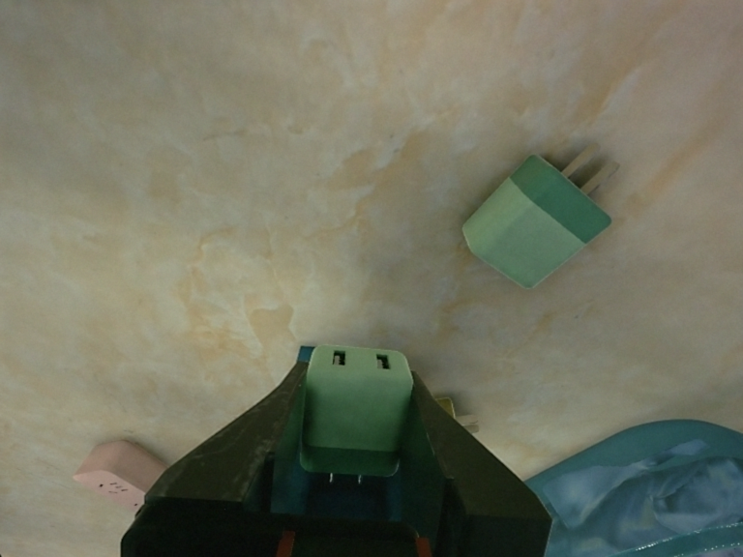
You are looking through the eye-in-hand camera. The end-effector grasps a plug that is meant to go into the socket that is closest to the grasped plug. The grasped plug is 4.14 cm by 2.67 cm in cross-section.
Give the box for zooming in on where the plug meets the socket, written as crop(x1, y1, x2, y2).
crop(260, 267, 550, 557)
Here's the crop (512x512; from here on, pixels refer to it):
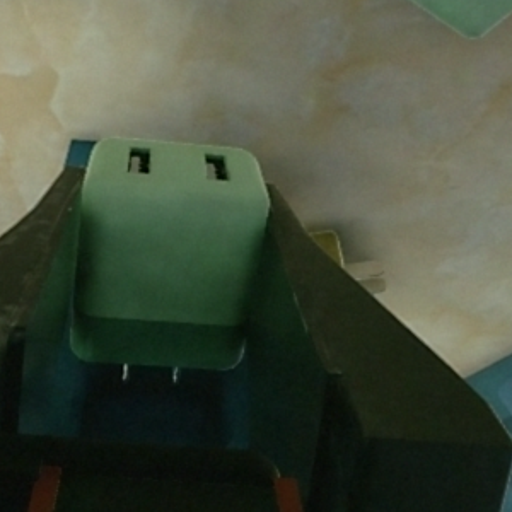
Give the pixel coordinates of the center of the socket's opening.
(155, 384)
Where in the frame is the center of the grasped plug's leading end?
(150, 379)
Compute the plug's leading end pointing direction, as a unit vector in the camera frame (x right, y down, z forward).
[-0.12, 0.96, 0.24]
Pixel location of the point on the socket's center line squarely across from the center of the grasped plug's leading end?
(157, 373)
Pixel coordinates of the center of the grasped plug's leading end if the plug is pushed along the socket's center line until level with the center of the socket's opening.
(149, 391)
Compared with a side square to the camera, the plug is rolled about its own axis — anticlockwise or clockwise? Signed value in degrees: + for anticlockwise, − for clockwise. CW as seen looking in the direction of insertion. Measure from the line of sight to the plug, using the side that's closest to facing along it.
5
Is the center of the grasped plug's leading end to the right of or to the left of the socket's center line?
Left
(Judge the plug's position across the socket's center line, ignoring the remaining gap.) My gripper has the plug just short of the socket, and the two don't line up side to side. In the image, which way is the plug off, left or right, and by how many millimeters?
Left, 1.5 mm
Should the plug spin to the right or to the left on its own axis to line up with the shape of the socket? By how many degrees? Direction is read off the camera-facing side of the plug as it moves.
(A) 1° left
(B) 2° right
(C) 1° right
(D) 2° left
D
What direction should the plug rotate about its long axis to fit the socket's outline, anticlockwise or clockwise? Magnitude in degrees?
Clockwise, 2°
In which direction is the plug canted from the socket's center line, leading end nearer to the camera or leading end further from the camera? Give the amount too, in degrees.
Nearer, 21°
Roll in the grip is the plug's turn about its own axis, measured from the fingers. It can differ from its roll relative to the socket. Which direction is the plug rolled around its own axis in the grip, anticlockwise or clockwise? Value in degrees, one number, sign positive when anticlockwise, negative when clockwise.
1
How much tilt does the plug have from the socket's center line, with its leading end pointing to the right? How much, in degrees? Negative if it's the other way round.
-1
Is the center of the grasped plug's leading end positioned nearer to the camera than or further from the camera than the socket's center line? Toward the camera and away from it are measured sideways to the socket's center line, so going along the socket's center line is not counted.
Nearer
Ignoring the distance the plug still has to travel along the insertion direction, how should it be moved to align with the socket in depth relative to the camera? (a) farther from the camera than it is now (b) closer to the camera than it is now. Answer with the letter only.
a
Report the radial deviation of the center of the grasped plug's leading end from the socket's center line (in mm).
2.4 mm
